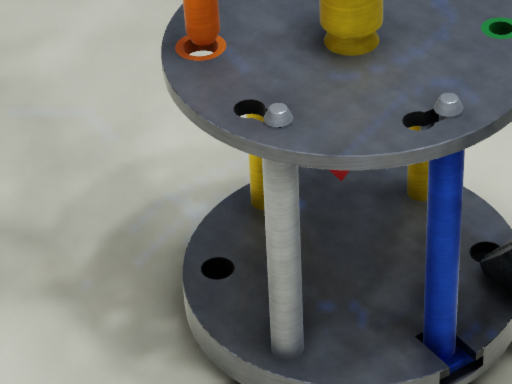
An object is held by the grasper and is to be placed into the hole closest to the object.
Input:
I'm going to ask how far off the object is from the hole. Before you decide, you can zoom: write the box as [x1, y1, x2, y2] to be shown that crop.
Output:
[160, 0, 260, 100]
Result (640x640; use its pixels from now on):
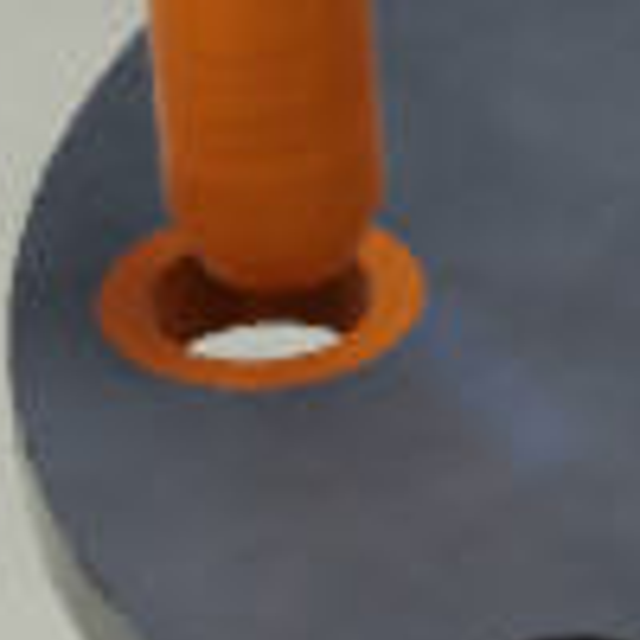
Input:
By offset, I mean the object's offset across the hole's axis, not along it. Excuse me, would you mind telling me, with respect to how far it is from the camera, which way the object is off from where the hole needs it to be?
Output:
Too near the camera
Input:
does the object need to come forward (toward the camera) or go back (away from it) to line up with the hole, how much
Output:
back, 2.6 mm
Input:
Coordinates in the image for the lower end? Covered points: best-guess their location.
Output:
(280, 248)
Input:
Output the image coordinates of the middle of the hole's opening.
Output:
(261, 297)
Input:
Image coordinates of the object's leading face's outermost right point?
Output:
(370, 241)
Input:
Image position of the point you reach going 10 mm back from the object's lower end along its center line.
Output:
(266, 93)
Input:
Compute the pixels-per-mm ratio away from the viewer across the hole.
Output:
10.0
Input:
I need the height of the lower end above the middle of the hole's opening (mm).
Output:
4.7 mm
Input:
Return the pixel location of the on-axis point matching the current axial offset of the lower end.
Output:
(255, 224)
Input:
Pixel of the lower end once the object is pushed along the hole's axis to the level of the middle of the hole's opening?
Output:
(285, 321)
